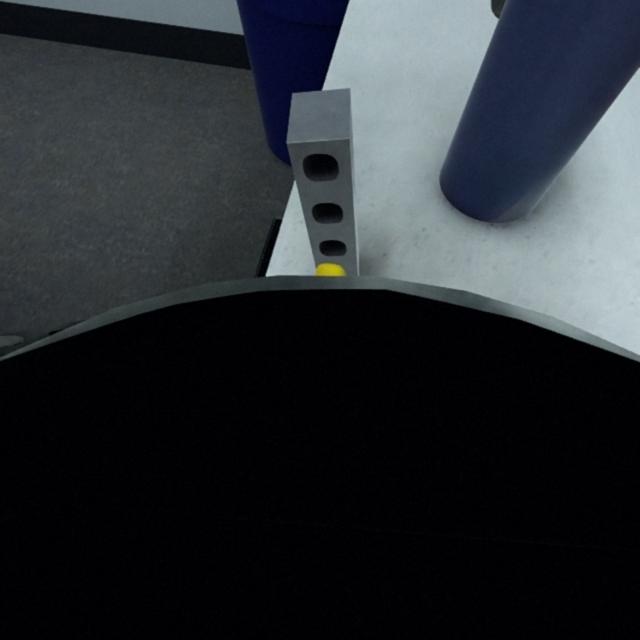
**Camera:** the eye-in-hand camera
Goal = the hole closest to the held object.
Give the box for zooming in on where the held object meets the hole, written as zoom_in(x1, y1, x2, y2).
zoom_in(270, 170, 400, 300)
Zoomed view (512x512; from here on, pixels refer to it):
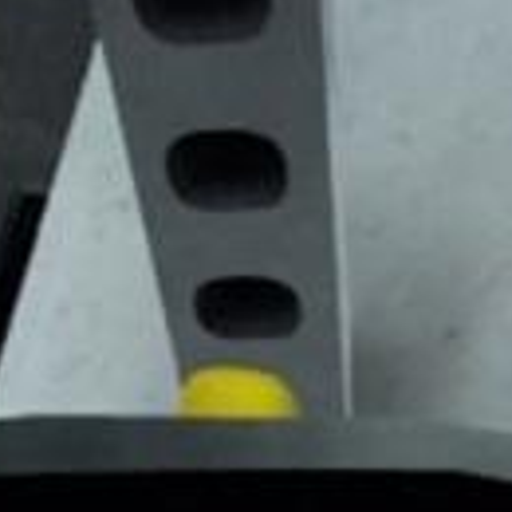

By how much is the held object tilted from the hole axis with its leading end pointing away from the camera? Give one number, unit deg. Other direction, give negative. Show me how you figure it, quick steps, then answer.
Leading end at (243, 387)
10 mm back along its center line: (234, 468)
If it were straight, that would be at (240, 465)
The difference has a component of 3.1 px further from the camera
At about 4.83 px/mm, that's 3.1 / 4.83 = 0.6 mm
Its back end leans asin(0.6 / 10) = 3° that way, so its leading end points nearer to the camera
Answer: -3

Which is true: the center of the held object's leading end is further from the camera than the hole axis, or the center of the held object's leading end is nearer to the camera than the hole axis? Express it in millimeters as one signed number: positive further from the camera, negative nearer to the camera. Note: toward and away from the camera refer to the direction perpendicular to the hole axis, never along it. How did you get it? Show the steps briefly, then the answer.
Leading end at (243, 387), hole at (226, 173)
Gap along the axis ≈ 32.0 mm
Pushed straight in, it lands at (251, 161)
Its miss has a component of 12.7 px nearer to the camera
Scale that way ≈ 5.8 px/mm
Offset = 12.7 / 5.8 = 2.2 mm
Answer: -2.2

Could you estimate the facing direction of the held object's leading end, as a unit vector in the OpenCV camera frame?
[0.10, -0.92, 0.38]

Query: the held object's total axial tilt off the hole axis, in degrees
5°
